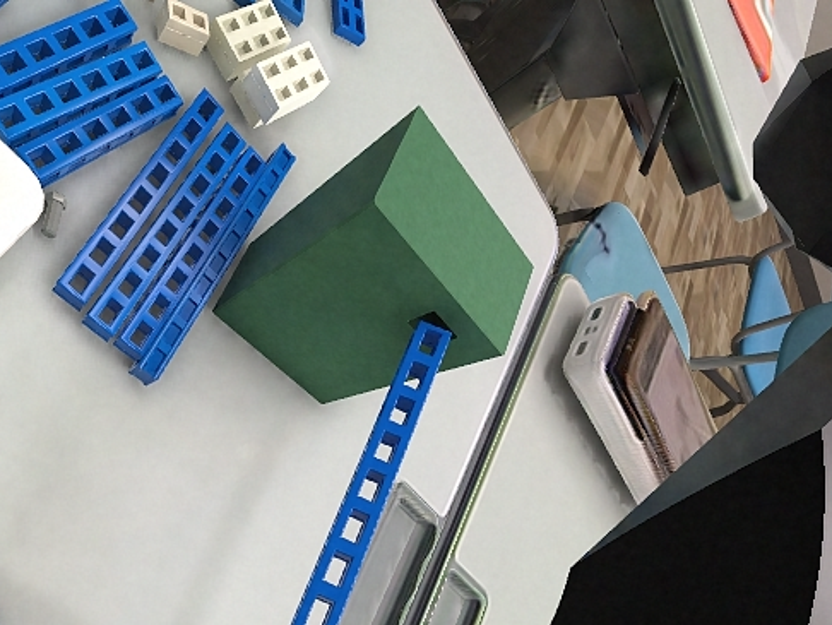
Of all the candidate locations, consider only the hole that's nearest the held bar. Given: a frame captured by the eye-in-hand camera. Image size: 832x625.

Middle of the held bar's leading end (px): [431, 333]
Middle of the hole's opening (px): [432, 329]
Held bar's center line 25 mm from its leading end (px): [403, 404]
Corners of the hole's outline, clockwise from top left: [406, 321], [434, 310], [458, 337], [430, 346]
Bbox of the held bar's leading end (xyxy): [411, 319, 452, 347]
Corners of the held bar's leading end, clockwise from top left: [420, 319], [452, 332], [442, 347], [411, 335]
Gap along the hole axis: 4 mm
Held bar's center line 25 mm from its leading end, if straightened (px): [404, 404]
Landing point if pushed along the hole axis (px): [435, 323]
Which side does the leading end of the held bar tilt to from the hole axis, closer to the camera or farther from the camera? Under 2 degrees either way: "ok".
ok
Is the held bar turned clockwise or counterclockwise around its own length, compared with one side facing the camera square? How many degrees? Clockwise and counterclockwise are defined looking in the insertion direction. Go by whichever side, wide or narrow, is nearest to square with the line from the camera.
6 degrees clockwise
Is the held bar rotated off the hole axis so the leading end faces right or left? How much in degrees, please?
1 degree right
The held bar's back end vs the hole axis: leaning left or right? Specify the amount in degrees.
1 degree left
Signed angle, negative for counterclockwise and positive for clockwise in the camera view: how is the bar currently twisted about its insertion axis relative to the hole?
-33°
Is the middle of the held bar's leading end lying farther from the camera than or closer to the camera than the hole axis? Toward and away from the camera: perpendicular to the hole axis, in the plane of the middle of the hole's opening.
Closer
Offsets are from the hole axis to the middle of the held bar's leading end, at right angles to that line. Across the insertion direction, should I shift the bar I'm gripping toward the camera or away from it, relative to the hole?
I should shift it away from the camera.
